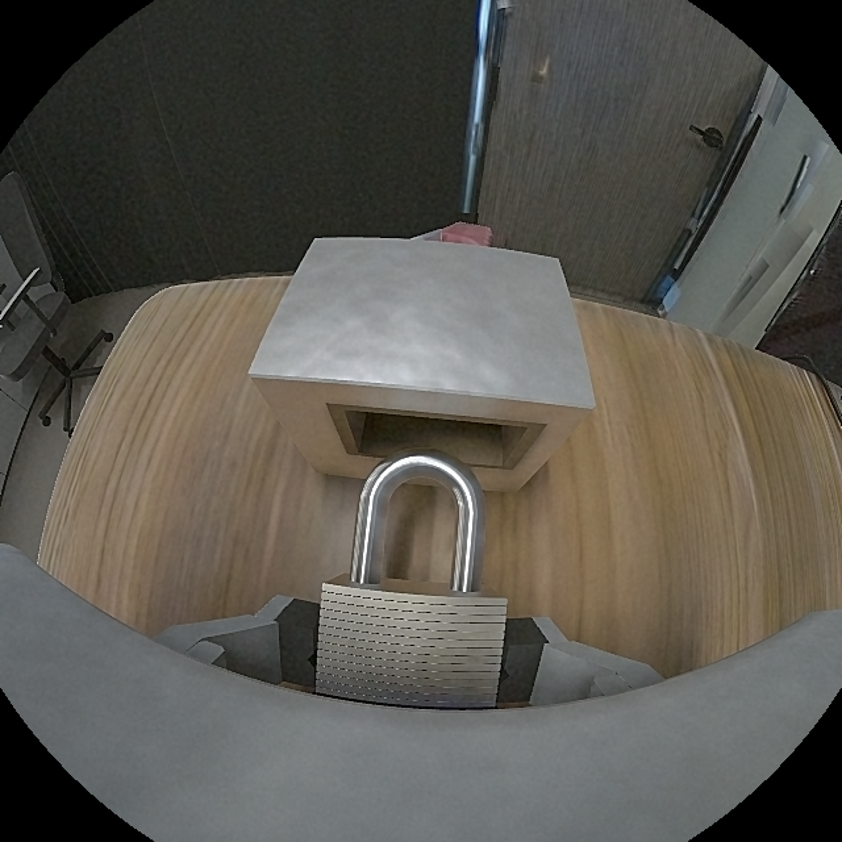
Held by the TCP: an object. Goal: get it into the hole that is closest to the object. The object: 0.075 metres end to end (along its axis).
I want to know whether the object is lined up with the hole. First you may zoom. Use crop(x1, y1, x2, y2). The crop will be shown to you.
crop(200, 340, 630, 770)
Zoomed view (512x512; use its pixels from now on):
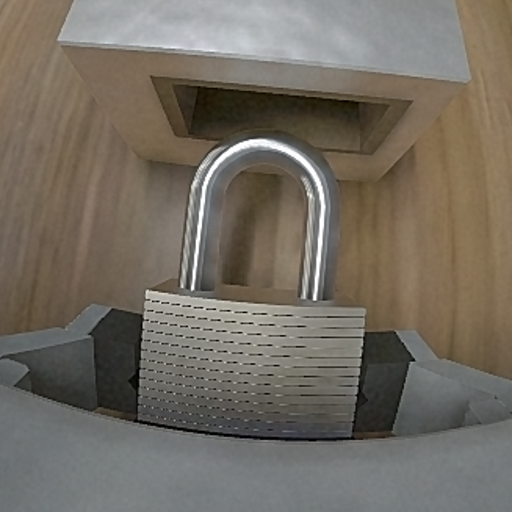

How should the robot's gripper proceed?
Tilt the object's back end 9 degrees closer to the camera, pivoting on its leading end. Move the object 2 mm right. Then guide it straight in.

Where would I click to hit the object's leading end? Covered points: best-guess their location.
(269, 129)

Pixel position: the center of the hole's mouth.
(277, 122)

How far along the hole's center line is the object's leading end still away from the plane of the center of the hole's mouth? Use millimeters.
2 mm

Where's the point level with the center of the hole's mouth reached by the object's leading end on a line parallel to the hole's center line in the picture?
(270, 121)

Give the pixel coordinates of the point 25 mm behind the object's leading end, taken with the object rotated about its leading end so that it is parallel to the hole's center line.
(259, 241)
